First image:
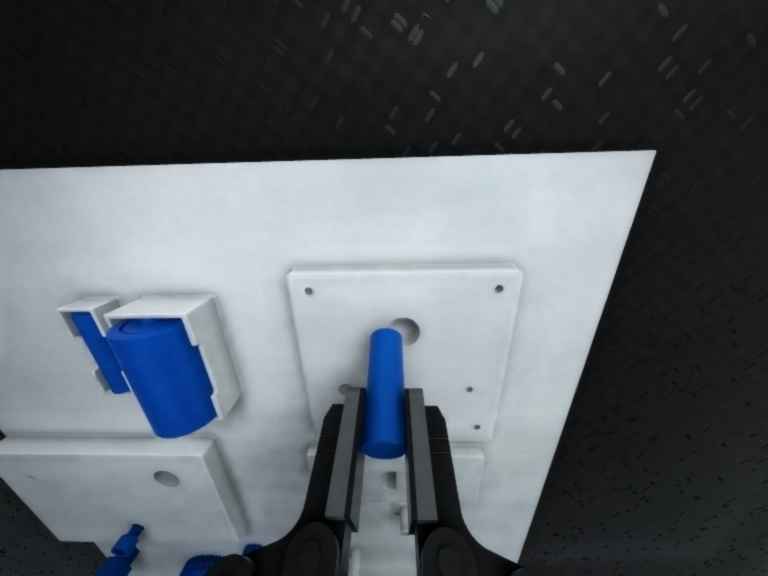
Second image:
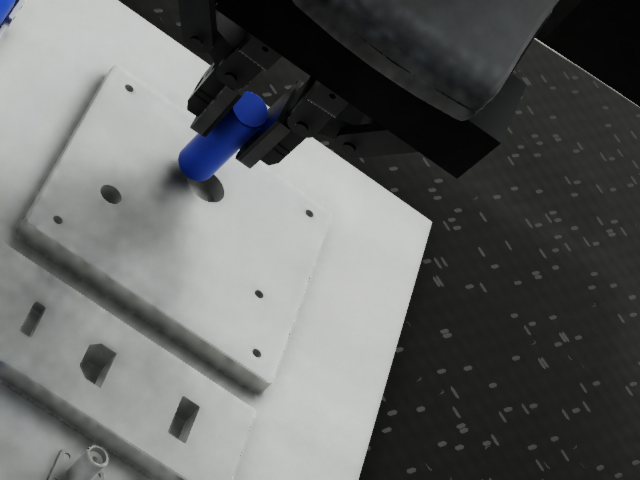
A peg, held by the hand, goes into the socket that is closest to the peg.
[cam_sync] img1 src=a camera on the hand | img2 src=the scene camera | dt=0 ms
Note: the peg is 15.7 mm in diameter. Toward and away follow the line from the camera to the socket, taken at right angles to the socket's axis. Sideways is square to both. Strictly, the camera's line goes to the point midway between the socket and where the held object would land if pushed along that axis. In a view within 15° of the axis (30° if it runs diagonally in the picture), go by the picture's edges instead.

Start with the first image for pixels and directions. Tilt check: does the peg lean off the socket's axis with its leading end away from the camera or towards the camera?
towards
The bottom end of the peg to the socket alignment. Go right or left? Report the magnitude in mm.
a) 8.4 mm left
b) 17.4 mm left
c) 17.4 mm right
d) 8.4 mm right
d
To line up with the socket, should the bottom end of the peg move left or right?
right
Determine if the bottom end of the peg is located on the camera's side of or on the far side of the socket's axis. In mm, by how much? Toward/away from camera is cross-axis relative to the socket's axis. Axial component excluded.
camera's side, 0.6 mm
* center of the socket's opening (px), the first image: [402, 333]
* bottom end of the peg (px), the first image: [386, 338]
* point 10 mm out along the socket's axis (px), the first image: [403, 344]
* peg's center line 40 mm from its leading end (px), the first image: [384, 423]
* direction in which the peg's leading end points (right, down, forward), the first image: [0.02, -0.62, 0.79]
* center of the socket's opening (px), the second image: [205, 184]
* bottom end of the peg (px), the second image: [195, 163]
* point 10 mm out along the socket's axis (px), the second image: [218, 169]
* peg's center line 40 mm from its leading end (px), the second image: [239, 119]
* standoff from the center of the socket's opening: 5.5 mm
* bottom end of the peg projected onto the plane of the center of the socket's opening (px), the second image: [188, 172]
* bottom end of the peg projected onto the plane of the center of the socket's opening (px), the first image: [386, 332]
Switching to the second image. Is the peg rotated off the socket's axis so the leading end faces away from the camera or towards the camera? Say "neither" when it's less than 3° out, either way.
away
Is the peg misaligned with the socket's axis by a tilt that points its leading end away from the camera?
yes
